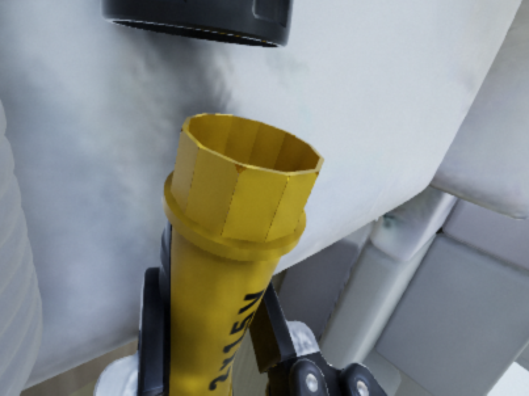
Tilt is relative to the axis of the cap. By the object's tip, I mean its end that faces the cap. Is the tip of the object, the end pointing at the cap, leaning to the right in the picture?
Yes
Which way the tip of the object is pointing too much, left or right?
It points too much to the right.
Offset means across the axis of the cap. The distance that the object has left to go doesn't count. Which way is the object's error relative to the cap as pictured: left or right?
Right
